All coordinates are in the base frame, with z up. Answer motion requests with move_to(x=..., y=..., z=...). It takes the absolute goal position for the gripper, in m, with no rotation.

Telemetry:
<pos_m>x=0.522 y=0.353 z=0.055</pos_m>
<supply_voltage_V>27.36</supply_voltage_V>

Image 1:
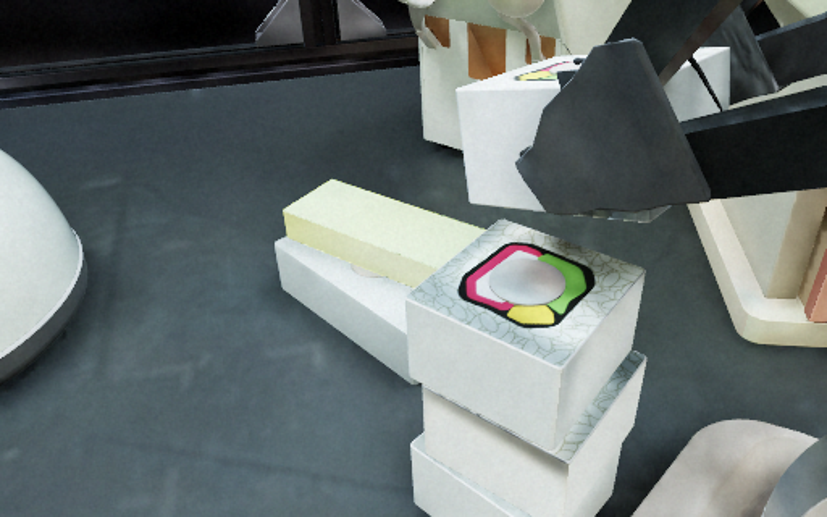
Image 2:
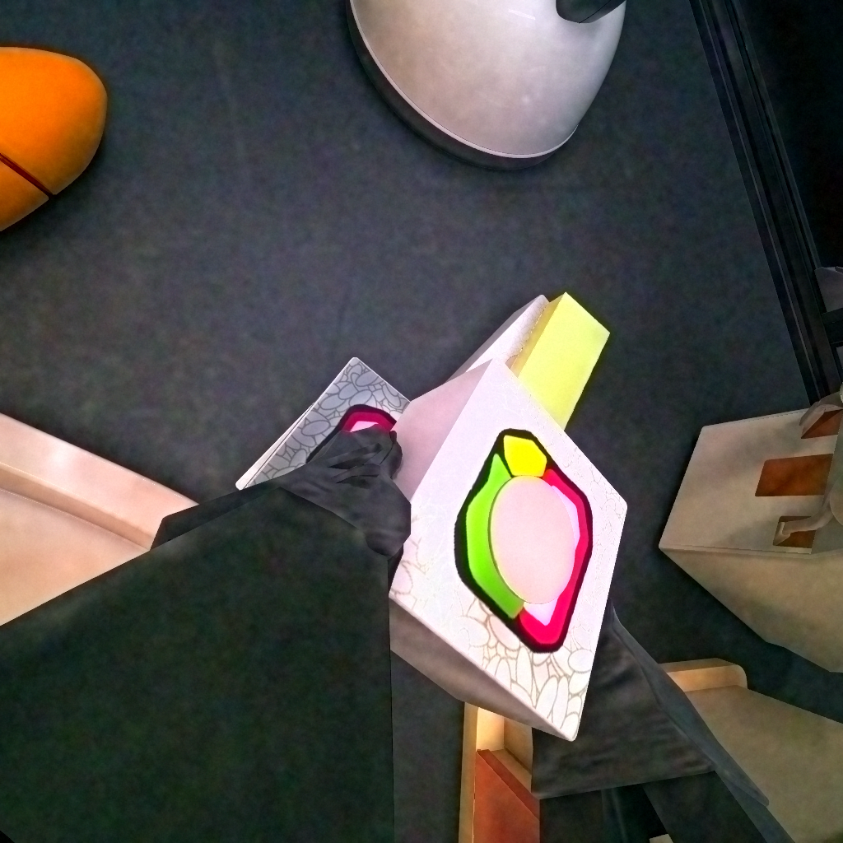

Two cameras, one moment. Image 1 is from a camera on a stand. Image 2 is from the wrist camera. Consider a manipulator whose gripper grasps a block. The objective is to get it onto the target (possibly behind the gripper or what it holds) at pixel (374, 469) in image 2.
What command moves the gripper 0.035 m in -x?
move_to(x=0.487, y=0.353, z=0.055)
